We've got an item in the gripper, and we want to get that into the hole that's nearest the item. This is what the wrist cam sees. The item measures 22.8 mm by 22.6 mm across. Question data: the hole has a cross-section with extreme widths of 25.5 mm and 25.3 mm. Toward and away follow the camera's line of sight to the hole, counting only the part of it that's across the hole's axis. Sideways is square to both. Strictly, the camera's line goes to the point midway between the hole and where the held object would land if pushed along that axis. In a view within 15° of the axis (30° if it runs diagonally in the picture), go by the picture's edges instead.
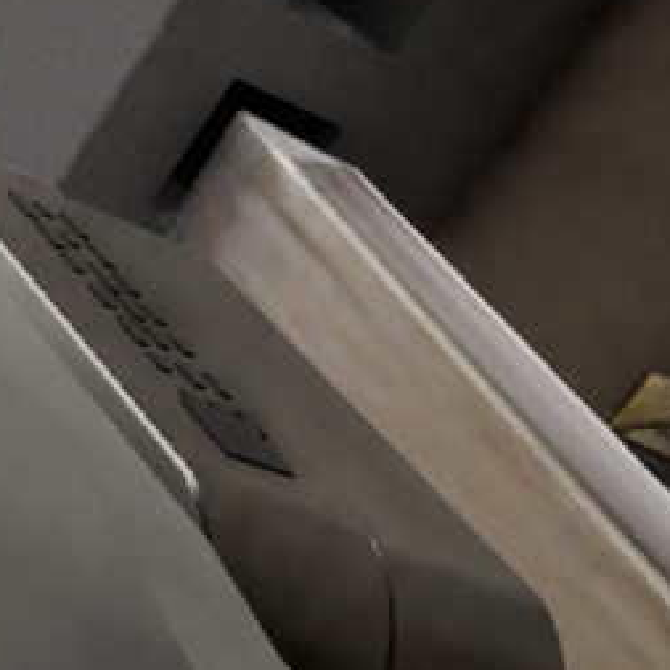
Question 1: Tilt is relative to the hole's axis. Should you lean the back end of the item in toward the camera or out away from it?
away
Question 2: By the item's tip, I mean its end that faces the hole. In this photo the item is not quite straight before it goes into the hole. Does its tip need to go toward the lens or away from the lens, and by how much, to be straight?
Toward the lens, 19.4°
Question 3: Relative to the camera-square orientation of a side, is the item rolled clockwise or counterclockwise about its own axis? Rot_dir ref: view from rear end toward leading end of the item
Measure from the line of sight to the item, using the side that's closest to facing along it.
Counterclockwise
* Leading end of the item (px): [261, 203]
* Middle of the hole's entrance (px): [244, 171]
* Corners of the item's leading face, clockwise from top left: [240, 107], [362, 172], [282, 296], [160, 235]
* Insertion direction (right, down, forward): [-0.40, -0.48, 0.78]
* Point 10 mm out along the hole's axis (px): [278, 205]
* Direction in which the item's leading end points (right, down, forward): [-0.14, -0.32, 0.94]
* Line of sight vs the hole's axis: 45.6°
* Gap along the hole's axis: 8 mm
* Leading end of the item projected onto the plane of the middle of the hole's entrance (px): [236, 178]
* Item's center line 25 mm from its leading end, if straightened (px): [353, 295]
